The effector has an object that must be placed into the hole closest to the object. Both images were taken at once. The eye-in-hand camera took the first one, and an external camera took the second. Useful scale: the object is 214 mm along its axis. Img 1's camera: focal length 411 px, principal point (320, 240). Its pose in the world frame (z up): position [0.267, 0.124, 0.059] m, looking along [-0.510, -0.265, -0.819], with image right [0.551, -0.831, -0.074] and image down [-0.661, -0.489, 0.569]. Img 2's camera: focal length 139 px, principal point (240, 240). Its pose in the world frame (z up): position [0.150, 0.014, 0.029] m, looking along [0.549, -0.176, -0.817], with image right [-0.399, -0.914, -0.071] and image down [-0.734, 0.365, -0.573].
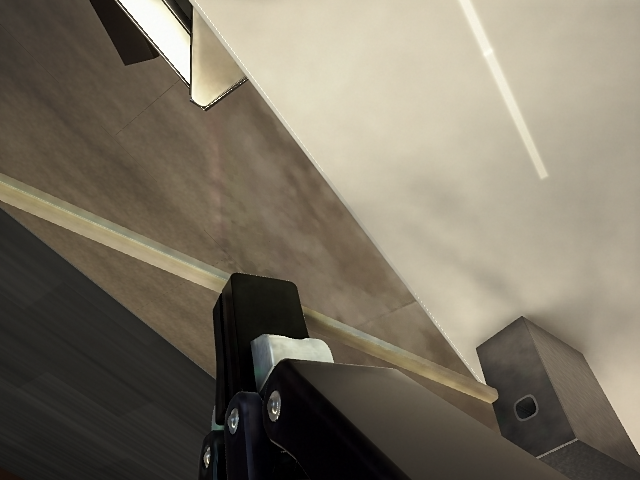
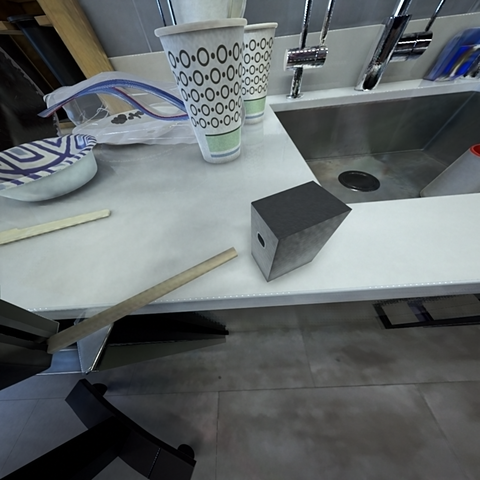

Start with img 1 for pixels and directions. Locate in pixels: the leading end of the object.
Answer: (492, 396)
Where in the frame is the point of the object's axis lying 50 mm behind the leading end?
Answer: (376, 346)
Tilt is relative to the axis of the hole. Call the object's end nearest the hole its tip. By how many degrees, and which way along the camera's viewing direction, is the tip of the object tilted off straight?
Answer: 3° toward the camera
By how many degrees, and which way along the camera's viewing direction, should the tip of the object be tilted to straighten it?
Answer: 3° away from the camera
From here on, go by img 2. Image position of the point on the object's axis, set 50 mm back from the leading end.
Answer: (139, 299)
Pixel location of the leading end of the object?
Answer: (235, 251)
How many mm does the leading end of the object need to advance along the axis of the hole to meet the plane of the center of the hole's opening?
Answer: 16.5 mm
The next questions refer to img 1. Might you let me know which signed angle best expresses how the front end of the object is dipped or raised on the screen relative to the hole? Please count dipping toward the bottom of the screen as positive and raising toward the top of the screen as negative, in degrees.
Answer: -4°
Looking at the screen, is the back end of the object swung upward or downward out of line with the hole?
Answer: downward
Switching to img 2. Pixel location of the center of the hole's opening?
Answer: (261, 240)
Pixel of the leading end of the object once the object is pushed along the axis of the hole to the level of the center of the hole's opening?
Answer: (262, 240)
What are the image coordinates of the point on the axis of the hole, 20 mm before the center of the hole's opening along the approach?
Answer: (228, 253)
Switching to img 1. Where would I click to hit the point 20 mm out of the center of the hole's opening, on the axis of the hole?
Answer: (487, 386)
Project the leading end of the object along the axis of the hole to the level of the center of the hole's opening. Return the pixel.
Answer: (524, 413)
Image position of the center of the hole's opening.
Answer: (525, 408)
